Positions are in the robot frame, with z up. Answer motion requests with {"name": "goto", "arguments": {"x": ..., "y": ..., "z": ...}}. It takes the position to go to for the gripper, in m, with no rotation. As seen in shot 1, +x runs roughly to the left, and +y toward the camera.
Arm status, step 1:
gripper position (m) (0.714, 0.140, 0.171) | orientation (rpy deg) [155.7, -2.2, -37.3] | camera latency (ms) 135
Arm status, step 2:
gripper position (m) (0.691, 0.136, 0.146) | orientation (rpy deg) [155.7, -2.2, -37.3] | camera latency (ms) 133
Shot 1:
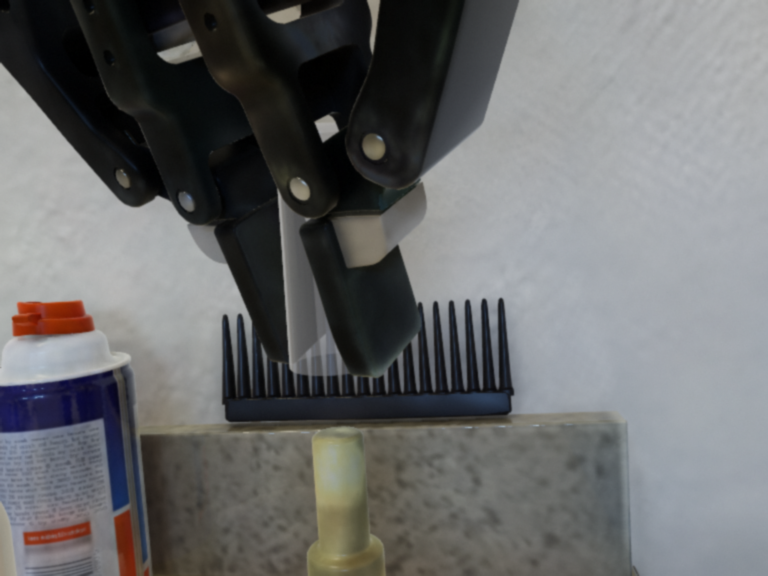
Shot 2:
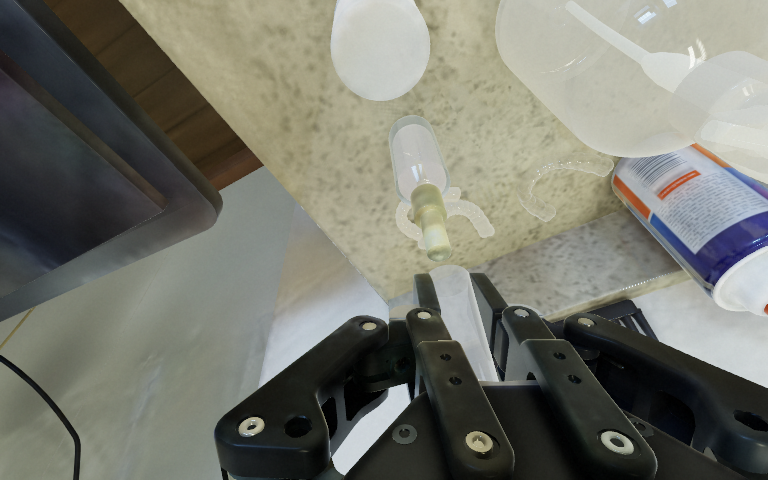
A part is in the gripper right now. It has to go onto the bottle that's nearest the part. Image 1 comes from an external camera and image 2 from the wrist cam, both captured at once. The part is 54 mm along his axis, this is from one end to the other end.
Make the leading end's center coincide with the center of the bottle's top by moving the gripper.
{"name": "goto", "arguments": {"x": 0.691, "y": 0.138, "z": 0.130}}
